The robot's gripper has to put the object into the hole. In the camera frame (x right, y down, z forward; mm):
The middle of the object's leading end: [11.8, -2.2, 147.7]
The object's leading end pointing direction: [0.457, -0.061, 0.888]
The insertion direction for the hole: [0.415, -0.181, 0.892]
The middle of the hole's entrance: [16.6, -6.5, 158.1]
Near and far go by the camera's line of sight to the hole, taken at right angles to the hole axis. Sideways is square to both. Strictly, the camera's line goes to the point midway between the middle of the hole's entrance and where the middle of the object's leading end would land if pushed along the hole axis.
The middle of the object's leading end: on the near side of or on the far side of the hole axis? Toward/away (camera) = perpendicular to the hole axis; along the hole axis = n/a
Far side
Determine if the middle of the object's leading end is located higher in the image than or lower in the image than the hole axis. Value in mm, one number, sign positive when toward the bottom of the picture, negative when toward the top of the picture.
2
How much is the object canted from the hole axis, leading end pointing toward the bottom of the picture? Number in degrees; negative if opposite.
7.3
